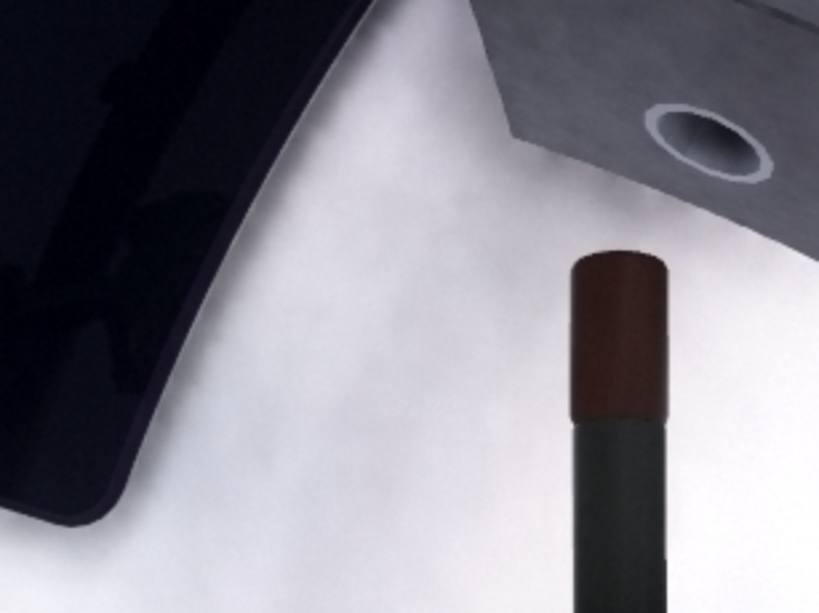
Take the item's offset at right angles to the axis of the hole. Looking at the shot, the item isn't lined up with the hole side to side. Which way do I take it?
Right
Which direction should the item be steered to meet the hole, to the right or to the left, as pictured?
It should be steered to the right.
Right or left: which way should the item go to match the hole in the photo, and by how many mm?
Right, 2.2 mm
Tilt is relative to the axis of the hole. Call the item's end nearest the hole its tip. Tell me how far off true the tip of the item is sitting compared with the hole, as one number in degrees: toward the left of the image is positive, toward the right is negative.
25.4°
